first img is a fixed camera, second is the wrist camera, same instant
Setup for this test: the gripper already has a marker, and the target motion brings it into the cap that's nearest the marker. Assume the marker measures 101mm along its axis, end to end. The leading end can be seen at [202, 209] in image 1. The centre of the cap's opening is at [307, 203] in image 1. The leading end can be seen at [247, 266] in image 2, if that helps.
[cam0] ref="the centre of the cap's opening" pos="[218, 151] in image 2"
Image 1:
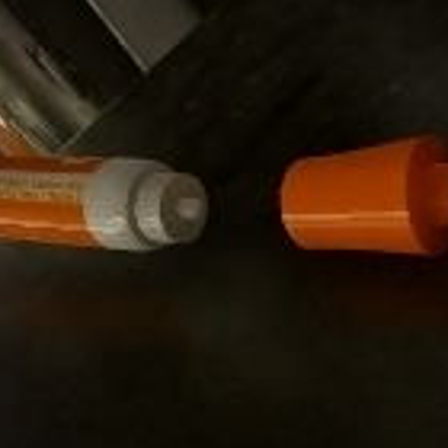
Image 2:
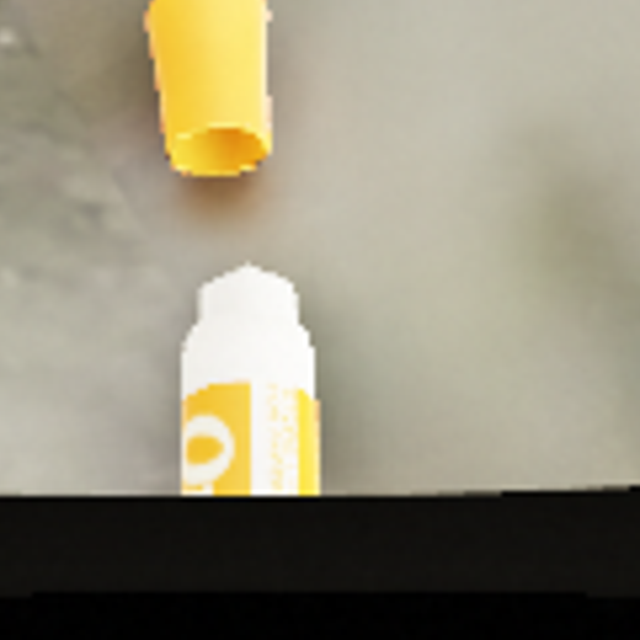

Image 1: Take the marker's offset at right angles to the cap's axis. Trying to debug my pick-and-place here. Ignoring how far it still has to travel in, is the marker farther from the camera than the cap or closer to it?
Closer
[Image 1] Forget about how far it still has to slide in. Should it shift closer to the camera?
No
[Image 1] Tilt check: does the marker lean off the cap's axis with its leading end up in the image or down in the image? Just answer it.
Down
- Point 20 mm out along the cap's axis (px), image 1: [215, 210]
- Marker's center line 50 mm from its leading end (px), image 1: [11, 197]
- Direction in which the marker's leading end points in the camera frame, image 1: [0.88, 0.06, -0.48]
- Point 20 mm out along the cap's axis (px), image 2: [229, 279]
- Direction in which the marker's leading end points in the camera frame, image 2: [0.00, -0.86, 0.50]
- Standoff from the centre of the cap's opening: 19.6 mm
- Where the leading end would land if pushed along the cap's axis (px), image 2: [235, 139]
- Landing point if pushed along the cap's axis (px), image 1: [294, 203]
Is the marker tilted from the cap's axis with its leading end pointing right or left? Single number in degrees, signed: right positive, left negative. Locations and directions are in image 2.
+4
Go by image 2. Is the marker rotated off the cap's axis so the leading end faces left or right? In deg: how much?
Right, 4 deg
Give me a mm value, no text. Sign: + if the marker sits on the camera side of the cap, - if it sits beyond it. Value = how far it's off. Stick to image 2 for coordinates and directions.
2.9
